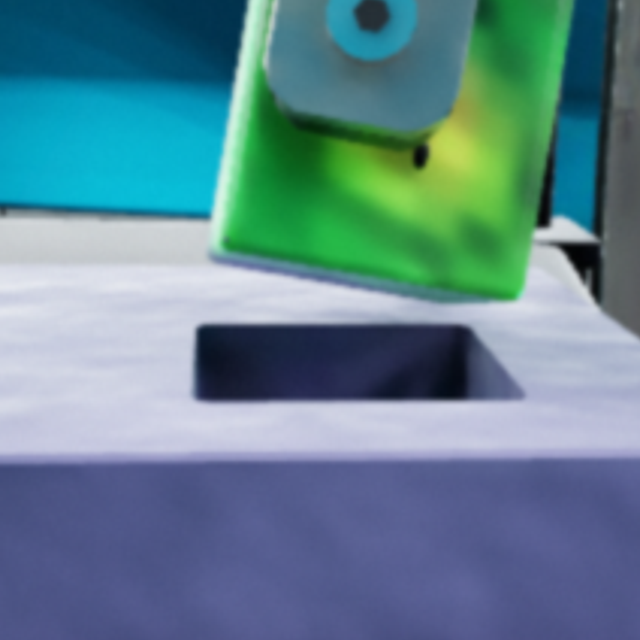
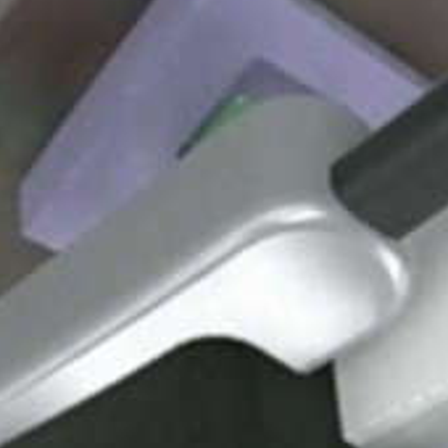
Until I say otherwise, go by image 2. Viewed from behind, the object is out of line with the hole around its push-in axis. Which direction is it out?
Counterclockwise

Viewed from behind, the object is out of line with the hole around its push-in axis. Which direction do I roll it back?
Clockwise

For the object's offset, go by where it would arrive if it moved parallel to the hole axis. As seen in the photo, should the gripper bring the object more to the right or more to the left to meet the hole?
It should bring it more to the right.

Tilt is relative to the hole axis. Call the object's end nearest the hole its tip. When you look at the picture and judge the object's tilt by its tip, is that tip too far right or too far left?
The tip is too far right.

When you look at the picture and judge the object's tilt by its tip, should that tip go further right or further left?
The tip should go further left.

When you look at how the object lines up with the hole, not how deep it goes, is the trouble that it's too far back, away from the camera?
Yes

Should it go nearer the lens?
Yes
